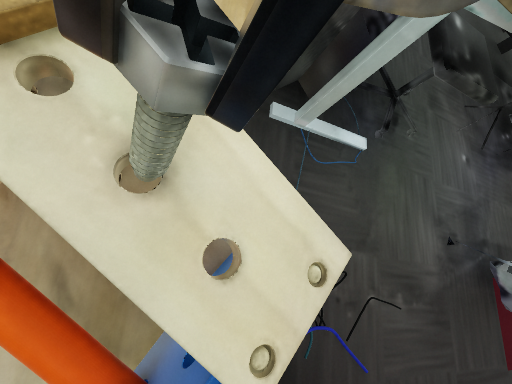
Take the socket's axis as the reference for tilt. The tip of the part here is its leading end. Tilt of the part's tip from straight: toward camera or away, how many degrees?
Toward, 8.0°
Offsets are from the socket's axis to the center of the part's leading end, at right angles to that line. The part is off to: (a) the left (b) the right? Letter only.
b
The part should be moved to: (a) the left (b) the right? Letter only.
a
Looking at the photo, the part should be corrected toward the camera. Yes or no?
No
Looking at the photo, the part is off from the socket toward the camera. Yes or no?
Yes
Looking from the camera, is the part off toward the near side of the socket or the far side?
Near side
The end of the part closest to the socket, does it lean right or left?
It leans left.
